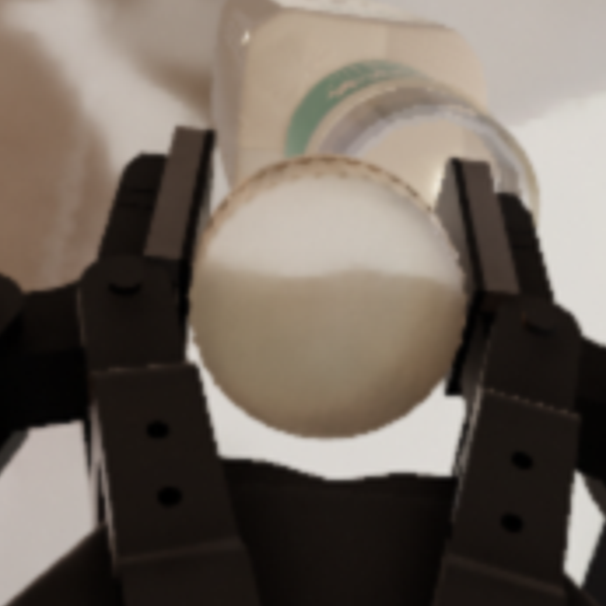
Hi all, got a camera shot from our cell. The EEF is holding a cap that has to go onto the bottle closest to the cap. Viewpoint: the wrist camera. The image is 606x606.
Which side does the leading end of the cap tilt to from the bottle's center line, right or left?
Right
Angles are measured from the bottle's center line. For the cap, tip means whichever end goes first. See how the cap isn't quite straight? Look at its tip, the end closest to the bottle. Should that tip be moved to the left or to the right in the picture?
Left
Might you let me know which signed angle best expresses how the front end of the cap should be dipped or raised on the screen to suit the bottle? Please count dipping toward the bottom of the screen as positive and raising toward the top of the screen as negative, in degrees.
-5°
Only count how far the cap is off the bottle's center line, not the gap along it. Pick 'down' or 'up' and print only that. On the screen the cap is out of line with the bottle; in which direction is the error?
down
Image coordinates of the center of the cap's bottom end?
(323, 280)
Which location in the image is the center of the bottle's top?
(433, 213)
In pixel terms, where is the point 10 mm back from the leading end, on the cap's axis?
(326, 296)
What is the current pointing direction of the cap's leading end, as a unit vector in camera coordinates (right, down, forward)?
[-0.07, -0.18, 0.98]
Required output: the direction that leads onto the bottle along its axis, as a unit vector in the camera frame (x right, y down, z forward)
[-0.17, -0.27, 0.95]
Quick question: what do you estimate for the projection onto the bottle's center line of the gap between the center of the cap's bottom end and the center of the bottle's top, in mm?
13.6 mm
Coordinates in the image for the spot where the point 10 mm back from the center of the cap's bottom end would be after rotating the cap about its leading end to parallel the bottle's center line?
(332, 301)
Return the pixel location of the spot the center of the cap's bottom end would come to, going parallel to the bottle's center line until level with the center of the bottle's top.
(312, 256)
